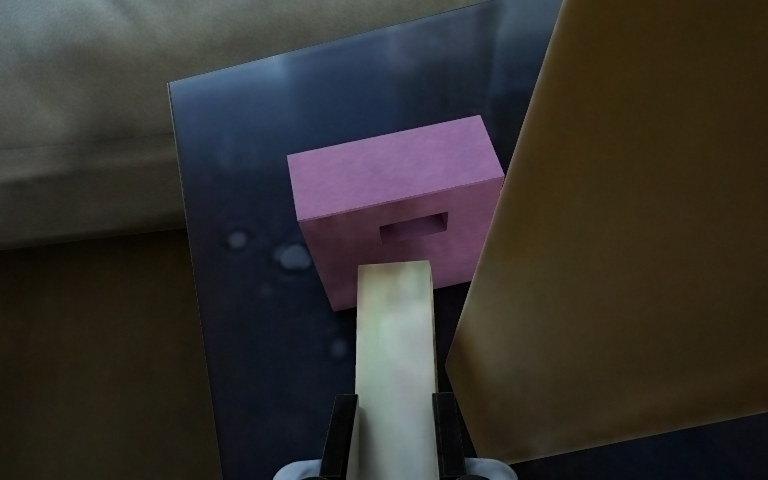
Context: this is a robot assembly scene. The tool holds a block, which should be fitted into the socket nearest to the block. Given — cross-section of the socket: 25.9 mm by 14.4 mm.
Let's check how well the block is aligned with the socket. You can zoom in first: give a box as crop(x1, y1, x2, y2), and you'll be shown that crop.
crop(200, 120, 560, 480)
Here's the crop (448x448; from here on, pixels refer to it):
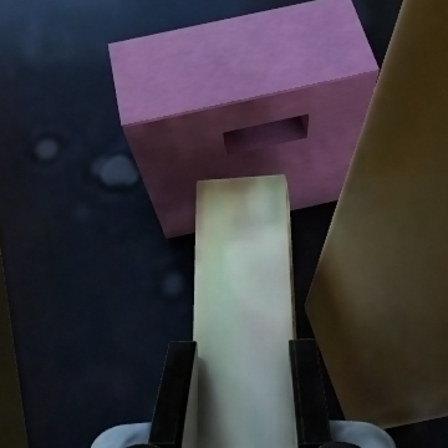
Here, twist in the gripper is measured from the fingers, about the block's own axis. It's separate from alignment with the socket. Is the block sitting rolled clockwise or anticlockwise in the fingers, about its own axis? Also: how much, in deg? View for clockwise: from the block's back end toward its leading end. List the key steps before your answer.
Across its leading end, its midline runs from (200, 190) to (287, 184)
Square in the fingers, that would run from (200, 188) to (287, 185)
So it's rolled about 6° anticlockwise
So: Anticlockwise, 6°
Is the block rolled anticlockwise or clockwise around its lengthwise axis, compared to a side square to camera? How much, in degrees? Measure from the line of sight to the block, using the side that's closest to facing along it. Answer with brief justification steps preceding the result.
Across its leading end, its midline runs from (200, 190) to (287, 184)
Square to the camera, that would run from (199, 187) to (287, 186)
So it's rolled about 7° anticlockwise
So: Anticlockwise, 7°
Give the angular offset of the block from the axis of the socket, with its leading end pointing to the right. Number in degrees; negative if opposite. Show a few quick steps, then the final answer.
Leading end at (243, 187)
50 mm back along its center line: (246, 365)
If it were straight, that would be at (287, 360)
The difference has a component of 40.9 px to the left
At about 3.94 px/mm, that's 40.9 / 3.94 = 10.4 mm
Its back end leans asin(10.4 / 50) = 12° that way, so its leading end points to the right
So: +12
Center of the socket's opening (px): (266, 135)
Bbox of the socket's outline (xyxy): [222, 113, 309, 155]
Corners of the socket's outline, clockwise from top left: (222, 132), (309, 113), (307, 137), (225, 155)
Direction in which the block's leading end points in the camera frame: [0.00, -0.88, 0.48]
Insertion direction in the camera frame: [-0.21, -0.85, 0.48]
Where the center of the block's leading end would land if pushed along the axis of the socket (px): (232, 143)
